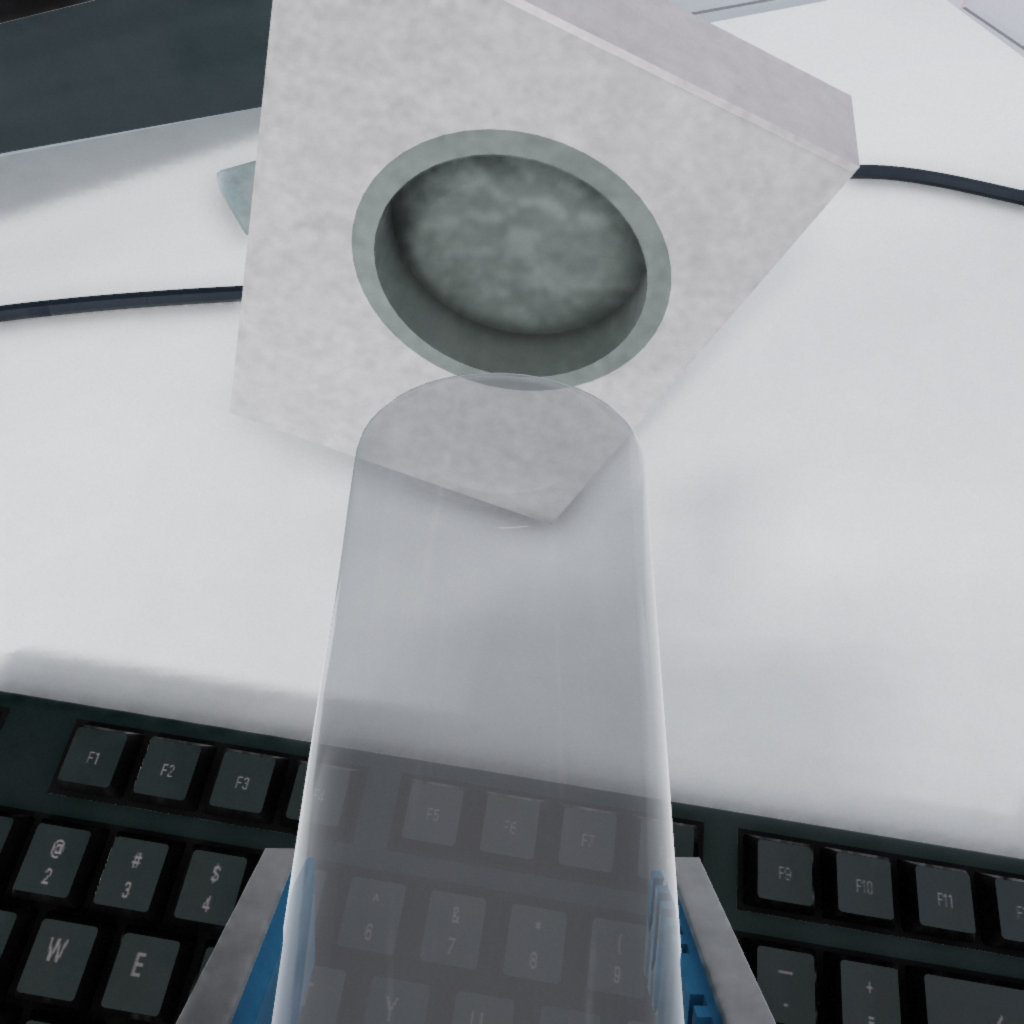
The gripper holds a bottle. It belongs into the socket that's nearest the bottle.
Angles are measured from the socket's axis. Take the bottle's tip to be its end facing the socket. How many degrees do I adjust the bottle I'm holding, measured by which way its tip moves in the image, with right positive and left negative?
8.4°

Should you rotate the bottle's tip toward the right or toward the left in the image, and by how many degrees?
Toward the right, 8.4°

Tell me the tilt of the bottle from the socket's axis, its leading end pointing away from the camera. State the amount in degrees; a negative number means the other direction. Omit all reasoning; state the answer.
-2.2

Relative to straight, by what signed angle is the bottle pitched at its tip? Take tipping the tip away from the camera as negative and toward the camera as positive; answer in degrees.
+2.2°

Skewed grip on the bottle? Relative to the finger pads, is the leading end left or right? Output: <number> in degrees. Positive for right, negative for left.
0.7

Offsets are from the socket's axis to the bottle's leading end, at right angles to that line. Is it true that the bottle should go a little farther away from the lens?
No

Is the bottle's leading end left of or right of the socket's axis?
right

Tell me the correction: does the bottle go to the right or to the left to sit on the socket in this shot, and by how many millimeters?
To the left, 7.0 millimeters

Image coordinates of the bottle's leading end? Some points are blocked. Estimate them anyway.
(501, 451)

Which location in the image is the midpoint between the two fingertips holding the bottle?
(481, 912)

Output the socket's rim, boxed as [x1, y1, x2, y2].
[373, 154, 647, 376]

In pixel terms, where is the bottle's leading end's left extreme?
(369, 437)

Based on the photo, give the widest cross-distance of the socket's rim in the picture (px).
278

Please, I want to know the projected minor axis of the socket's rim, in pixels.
216

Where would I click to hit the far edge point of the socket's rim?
(489, 372)

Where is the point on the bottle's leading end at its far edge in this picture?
(484, 514)

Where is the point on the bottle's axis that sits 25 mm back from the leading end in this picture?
(497, 553)

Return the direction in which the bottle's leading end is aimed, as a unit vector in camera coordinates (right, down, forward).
[0.03, -0.87, 0.49]

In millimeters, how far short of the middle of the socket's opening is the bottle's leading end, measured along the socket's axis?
38.5 mm

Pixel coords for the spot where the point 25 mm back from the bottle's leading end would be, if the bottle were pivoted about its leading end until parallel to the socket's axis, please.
(480, 548)

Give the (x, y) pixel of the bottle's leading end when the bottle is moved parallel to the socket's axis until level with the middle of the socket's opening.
(528, 328)

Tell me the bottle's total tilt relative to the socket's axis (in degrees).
8.7
